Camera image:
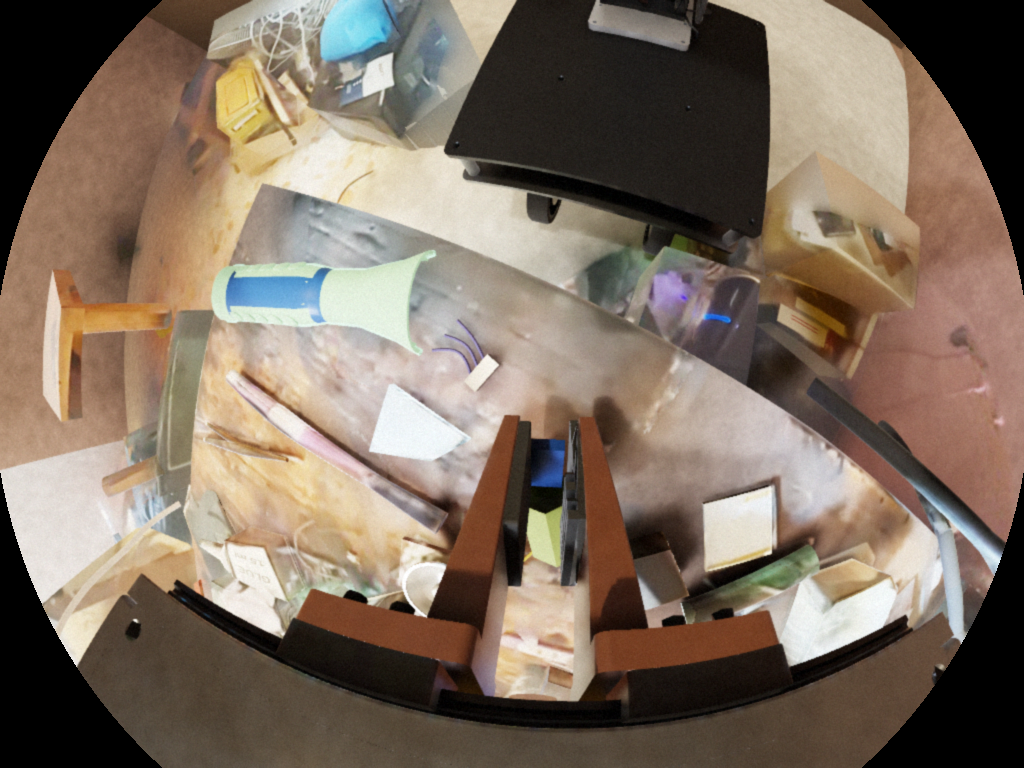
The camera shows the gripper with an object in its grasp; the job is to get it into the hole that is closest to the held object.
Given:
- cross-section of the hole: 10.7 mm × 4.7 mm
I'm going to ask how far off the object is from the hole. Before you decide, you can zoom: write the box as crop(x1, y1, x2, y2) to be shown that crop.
crop(490, 440, 600, 550)
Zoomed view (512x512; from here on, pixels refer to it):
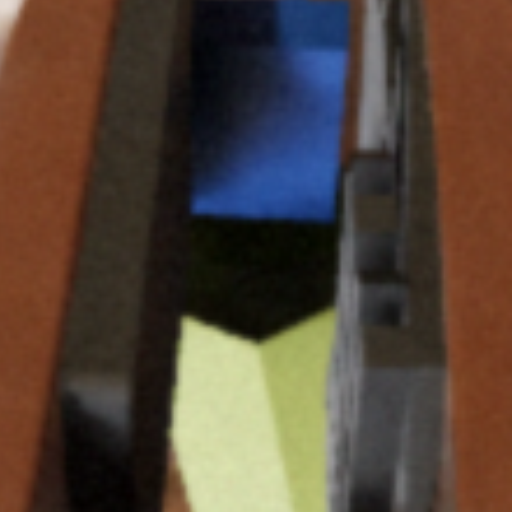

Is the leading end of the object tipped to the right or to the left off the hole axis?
Left

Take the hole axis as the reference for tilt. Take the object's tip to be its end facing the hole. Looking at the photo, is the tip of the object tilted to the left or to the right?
To the left.

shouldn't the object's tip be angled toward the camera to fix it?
yes

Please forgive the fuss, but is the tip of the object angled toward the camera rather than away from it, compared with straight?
No

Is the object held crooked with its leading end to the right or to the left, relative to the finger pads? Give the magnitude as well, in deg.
0.0 degrees

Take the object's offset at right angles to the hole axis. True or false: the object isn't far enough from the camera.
False

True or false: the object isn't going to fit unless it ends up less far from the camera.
True

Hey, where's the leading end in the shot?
(260, 193)

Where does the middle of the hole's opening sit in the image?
(264, 238)

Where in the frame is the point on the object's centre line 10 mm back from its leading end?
(262, 103)

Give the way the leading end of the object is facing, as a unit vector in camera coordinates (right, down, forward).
[0.06, 0.77, 0.64]

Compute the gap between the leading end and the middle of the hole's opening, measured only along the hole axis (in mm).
2.5 mm

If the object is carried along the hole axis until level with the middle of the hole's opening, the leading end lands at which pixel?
(265, 218)
